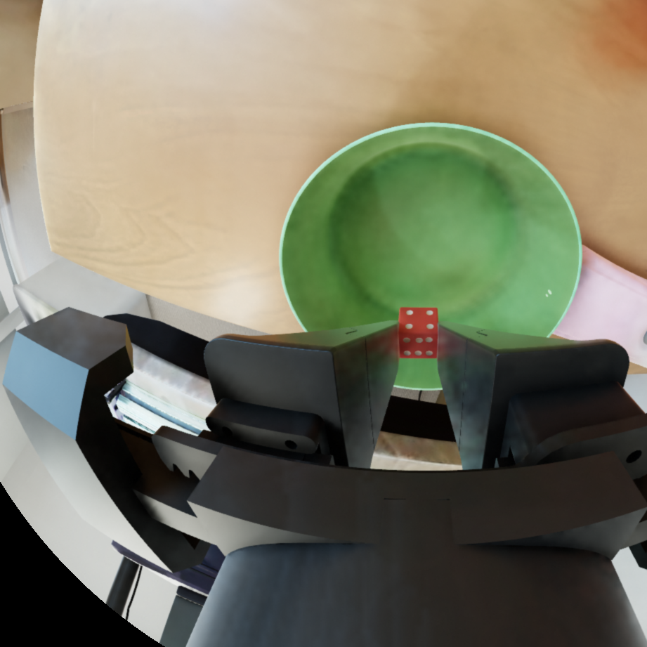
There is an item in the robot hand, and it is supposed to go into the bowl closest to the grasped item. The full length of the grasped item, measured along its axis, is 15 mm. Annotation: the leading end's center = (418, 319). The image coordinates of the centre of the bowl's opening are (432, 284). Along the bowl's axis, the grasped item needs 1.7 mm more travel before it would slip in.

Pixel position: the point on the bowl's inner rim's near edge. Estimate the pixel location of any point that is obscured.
(429, 125)

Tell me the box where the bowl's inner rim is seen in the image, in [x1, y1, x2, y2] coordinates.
[282, 126, 578, 387]

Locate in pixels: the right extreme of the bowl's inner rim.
(577, 275)

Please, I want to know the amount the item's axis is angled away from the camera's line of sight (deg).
43 degrees

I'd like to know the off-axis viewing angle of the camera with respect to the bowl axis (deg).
32 degrees

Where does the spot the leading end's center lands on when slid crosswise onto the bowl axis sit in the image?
(432, 287)

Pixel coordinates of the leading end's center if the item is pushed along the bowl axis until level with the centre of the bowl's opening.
(418, 317)

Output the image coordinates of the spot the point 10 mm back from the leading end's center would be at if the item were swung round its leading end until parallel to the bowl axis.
(418, 336)

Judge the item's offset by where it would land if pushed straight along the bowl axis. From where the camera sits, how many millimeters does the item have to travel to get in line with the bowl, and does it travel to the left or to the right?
5.8 mm, to the right

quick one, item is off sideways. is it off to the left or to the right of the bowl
to the left

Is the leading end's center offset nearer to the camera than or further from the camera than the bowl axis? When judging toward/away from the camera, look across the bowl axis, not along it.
further

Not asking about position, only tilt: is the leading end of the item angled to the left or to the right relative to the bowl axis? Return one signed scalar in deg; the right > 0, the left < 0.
1

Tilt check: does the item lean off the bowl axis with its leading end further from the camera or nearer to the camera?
nearer

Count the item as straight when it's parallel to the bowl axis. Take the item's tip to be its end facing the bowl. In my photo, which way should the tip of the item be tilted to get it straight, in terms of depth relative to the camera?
Away from the camera
